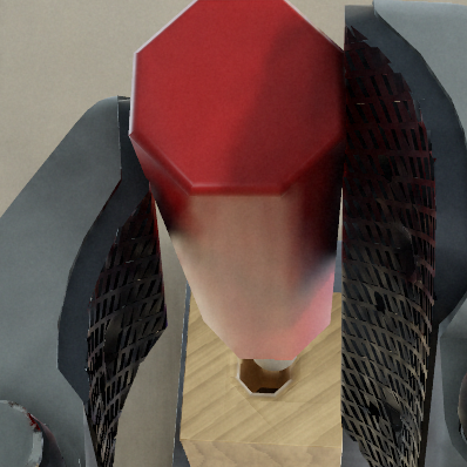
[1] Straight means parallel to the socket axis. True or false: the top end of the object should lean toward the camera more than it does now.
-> False
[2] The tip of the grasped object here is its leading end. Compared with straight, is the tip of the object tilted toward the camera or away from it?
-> The tip is tilted 7° away from the camera.
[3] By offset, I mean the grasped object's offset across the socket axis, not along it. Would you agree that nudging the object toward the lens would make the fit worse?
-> Yes
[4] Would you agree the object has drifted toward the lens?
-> Yes
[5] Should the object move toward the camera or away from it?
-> away
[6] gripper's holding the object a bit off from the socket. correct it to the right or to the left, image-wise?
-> to the left
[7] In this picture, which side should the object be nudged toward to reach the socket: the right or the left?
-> It should be nudged toward the left.
